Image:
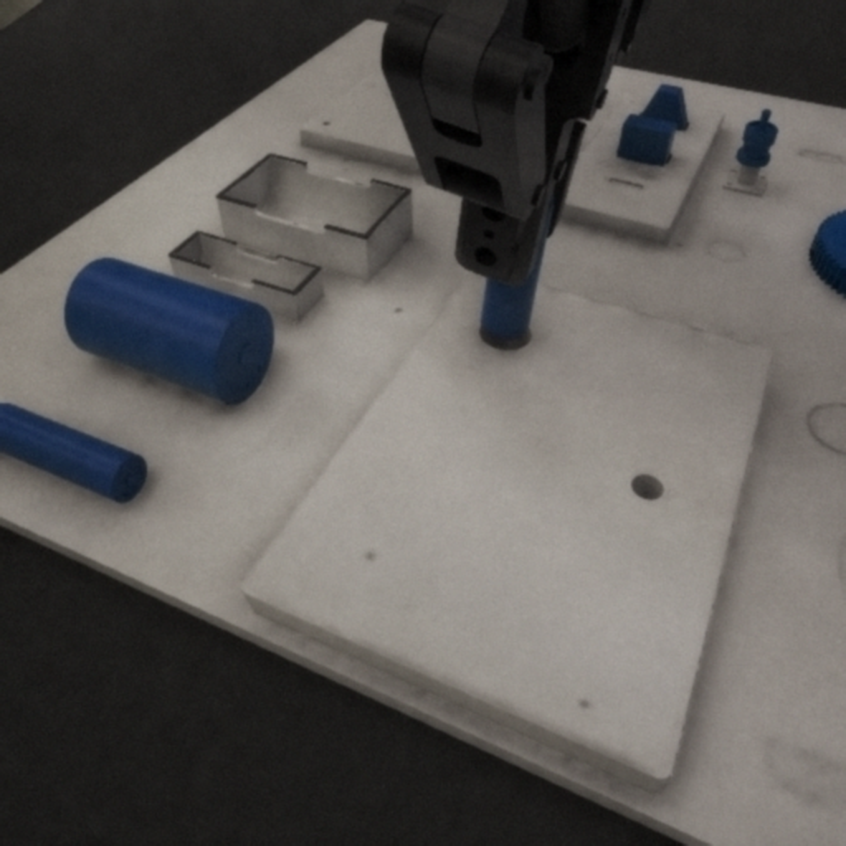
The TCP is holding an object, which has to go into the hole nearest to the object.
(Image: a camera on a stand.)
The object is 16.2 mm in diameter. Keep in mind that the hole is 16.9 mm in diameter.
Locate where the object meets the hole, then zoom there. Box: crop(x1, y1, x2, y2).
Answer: crop(430, 240, 600, 410)
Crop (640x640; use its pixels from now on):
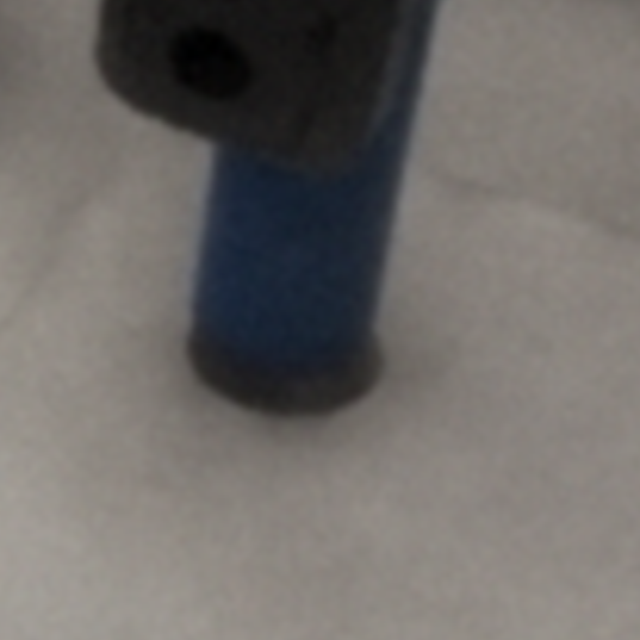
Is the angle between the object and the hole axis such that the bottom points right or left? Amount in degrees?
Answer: left, 3°
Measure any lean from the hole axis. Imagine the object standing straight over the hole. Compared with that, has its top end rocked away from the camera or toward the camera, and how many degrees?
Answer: Toward the camera, 9 degrees.
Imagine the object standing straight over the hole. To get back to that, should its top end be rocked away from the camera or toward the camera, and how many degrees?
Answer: Away from the camera, 9 degrees.
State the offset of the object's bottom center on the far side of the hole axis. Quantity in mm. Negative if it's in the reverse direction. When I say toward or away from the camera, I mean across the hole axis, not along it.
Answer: 0.3
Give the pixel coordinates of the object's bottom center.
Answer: (282, 313)
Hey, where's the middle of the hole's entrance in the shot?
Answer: (285, 351)
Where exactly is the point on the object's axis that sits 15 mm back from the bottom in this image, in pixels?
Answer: (303, 190)
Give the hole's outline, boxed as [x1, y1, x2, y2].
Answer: [188, 289, 382, 414]
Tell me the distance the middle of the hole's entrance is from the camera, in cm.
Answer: 27.1 cm
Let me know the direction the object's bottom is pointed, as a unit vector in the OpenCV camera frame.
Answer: [-0.03, 0.57, 0.82]
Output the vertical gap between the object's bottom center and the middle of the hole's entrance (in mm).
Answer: 3.9 mm
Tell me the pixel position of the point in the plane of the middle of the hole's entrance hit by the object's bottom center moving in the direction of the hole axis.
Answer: (278, 348)
